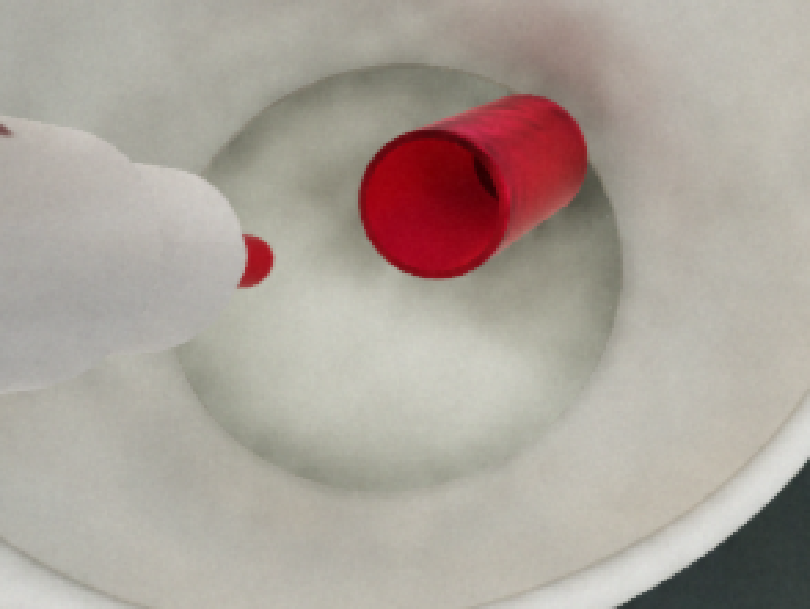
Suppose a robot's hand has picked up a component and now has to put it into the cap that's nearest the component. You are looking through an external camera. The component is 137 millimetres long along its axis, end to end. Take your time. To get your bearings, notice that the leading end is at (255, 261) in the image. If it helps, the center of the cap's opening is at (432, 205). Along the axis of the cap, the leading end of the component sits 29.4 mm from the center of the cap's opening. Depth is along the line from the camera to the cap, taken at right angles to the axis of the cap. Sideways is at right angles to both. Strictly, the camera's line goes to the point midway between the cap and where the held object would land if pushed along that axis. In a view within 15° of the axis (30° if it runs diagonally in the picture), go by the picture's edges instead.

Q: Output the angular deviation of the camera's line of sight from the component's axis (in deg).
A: 28°
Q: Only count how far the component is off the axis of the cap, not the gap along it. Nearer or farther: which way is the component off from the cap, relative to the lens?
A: Farther
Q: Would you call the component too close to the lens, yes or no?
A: No
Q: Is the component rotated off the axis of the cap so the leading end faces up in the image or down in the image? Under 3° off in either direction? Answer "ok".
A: Down
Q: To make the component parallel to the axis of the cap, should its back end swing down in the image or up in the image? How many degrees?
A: Down, 13°
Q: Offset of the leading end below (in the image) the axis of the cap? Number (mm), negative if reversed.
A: -2
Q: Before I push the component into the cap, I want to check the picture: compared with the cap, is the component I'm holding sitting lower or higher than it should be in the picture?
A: higher
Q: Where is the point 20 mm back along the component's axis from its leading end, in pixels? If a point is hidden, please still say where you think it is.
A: (81, 256)
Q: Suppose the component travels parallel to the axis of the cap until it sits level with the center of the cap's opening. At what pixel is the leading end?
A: (413, 188)
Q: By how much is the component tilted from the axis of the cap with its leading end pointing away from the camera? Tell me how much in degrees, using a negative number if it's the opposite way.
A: 8
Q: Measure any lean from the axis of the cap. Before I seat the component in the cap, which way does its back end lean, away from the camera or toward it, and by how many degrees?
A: Toward the camera, by 8 degrees.
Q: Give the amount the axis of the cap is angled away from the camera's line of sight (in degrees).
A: 25°
